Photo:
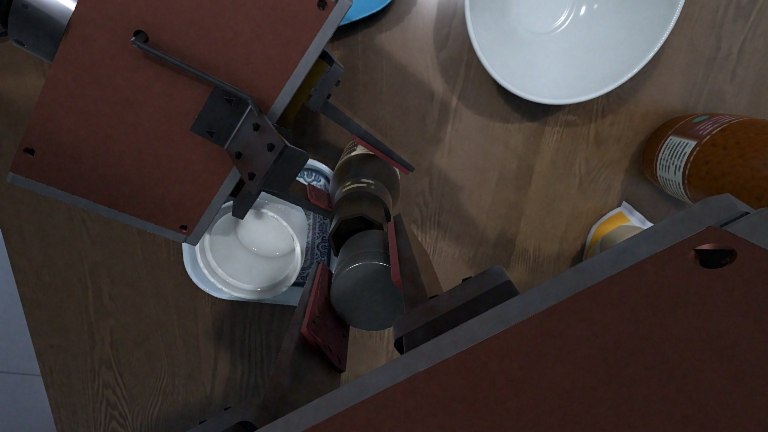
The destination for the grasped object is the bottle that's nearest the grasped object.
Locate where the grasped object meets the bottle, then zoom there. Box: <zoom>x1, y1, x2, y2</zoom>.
<zoom>290, 170, 450, 330</zoom>
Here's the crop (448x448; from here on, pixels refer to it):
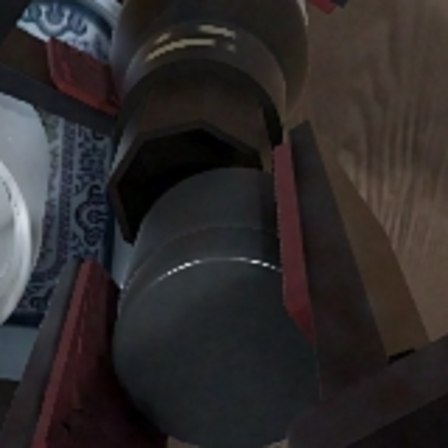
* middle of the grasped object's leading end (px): (237, 263)
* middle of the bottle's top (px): (190, 197)
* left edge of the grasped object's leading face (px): (134, 253)
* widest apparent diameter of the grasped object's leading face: 206 px
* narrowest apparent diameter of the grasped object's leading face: 185 px
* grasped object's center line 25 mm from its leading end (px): (230, 351)
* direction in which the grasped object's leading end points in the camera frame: [0.01, -0.33, 0.94]
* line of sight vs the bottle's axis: 25 degrees
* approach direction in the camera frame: [0.00, -0.36, 0.93]
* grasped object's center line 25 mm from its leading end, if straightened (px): (233, 357)
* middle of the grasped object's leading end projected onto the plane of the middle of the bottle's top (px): (237, 245)
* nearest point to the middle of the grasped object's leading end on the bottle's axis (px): (187, 214)
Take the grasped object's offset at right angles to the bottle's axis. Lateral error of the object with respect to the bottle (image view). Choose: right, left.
Right
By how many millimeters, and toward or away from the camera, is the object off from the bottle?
8 mm away from the camera.
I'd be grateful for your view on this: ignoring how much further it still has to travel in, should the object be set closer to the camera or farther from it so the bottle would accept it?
closer
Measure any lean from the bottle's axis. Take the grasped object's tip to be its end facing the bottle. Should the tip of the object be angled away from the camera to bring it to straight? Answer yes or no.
no
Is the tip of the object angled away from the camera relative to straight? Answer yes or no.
yes
